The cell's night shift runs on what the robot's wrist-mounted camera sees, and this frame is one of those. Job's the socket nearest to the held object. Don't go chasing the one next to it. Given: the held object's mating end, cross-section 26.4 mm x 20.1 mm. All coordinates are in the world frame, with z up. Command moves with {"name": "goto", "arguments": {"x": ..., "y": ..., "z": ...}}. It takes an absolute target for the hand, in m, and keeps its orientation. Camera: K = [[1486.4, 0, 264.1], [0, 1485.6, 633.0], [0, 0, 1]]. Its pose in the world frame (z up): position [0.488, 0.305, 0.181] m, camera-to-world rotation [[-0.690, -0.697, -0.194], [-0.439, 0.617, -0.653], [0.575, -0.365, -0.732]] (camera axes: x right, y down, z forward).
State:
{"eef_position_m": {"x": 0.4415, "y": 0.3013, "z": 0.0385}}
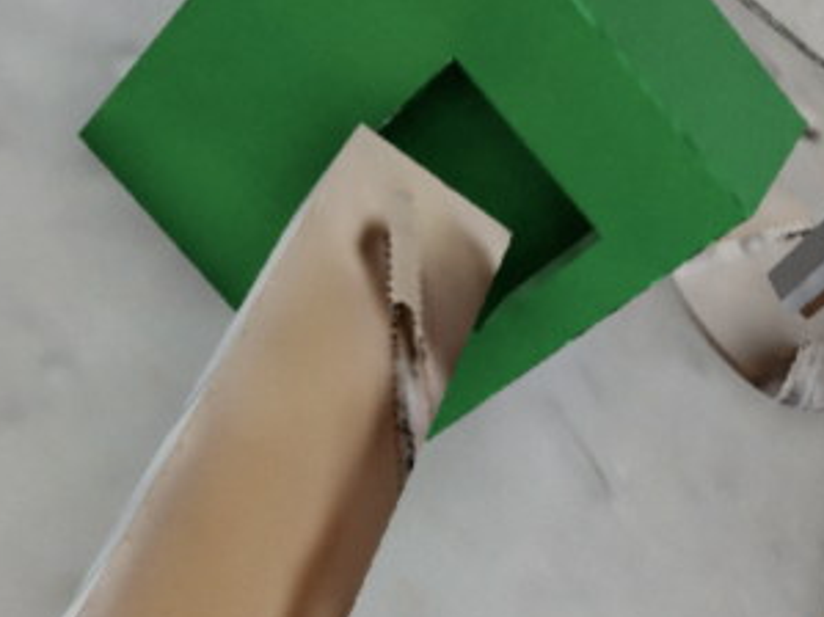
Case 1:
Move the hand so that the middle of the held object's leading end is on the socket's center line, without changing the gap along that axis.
{"name": "goto", "arguments": {"x": 0.4373, "y": 0.3014, "z": 0.0442}}

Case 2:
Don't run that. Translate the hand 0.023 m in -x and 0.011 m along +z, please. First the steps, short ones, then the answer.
Now at {"x": 0.4415, "y": 0.3013, "z": 0.0385}
Move by {"x": -0.0230, "y": 0.0000, "z": 0.0110}
x: 0.4415 - 0.0230 = 0.4185
y: 0.3013 + 0.0000 = 0.3013
z: 0.0385 + 0.0110 = 0.0495
Final answer: {"name": "goto", "arguments": {"x": 0.4185, "y": 0.3013, "z": 0.0495}}
